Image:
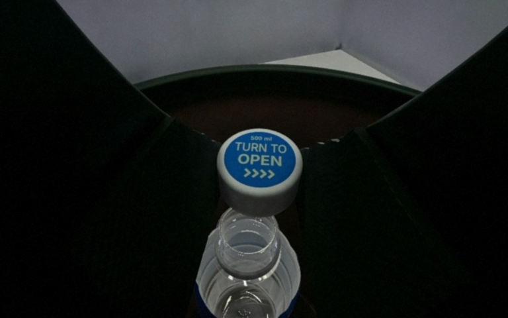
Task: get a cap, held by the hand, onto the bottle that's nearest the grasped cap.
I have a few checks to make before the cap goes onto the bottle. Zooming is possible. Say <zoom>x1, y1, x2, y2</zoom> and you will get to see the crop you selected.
<zoom>200, 140, 350, 290</zoom>
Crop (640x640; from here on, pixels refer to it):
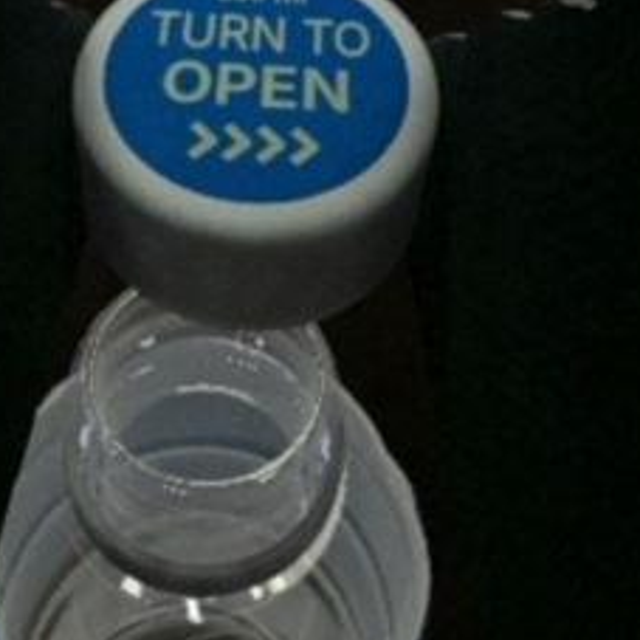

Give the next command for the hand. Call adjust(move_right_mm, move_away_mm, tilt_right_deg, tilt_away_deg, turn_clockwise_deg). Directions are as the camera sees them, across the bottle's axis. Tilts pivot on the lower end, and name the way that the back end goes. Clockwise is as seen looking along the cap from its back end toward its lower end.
adjust(-3.1, -10.2, 1, 5, 0)

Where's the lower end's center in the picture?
[250, 175]

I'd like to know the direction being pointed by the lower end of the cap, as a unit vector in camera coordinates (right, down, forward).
[-0.02, 0.63, 0.78]

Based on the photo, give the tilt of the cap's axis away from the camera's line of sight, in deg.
34°

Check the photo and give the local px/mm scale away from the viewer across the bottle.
9.3

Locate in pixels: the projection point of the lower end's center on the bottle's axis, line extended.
[210, 266]

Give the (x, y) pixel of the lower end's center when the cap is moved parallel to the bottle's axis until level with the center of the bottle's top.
[242, 280]
